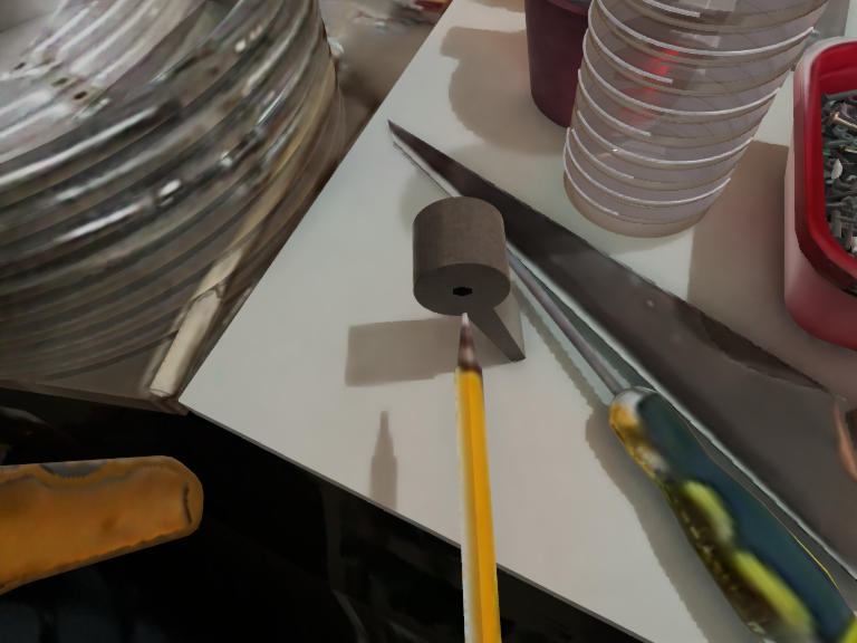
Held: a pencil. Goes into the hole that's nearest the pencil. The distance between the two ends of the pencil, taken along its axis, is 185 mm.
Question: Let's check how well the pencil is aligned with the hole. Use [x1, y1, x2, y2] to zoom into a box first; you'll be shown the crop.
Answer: [380, 210, 550, 380]
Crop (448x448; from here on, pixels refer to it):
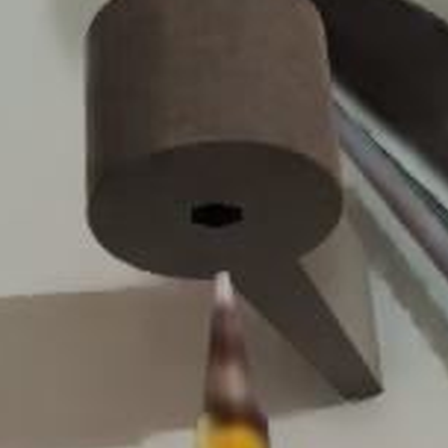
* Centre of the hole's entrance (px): [215, 215]
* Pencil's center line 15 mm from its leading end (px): [227, 367]
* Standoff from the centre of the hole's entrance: 14 mm
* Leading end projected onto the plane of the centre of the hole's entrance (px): [216, 193]
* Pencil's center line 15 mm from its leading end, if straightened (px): [229, 367]
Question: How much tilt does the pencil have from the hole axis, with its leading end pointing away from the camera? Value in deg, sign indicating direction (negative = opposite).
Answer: 0
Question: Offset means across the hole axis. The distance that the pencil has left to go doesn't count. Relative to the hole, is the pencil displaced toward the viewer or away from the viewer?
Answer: Toward the viewer
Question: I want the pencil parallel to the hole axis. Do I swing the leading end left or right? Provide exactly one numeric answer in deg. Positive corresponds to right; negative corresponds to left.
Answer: -1
